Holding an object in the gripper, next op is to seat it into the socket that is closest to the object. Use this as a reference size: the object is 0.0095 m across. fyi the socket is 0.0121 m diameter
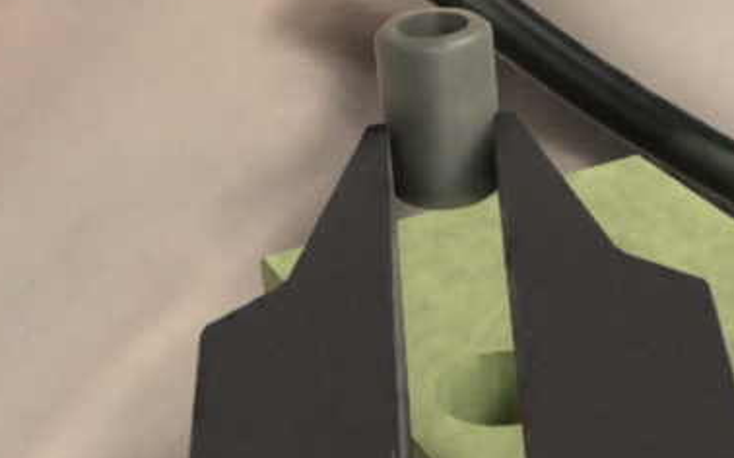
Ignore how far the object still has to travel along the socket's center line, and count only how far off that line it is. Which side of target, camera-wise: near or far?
Far.
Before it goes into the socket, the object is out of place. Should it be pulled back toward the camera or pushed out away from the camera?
Pulled back
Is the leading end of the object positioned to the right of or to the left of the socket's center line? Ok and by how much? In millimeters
3.4 mm left
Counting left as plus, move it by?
-3.4 mm
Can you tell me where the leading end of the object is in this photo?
[446, 188]
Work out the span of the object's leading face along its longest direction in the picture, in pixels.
114
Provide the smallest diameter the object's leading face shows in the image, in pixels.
48
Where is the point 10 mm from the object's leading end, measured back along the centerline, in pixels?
[437, 78]
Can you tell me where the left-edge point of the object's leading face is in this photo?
[390, 193]
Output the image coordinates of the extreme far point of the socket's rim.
[498, 351]
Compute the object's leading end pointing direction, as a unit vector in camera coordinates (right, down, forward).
[0.08, 0.93, 0.35]
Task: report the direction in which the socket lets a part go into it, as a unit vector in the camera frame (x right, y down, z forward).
[0.08, 0.93, 0.36]
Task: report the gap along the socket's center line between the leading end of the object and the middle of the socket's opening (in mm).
18.7
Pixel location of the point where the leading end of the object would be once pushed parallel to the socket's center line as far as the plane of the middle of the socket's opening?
[463, 379]
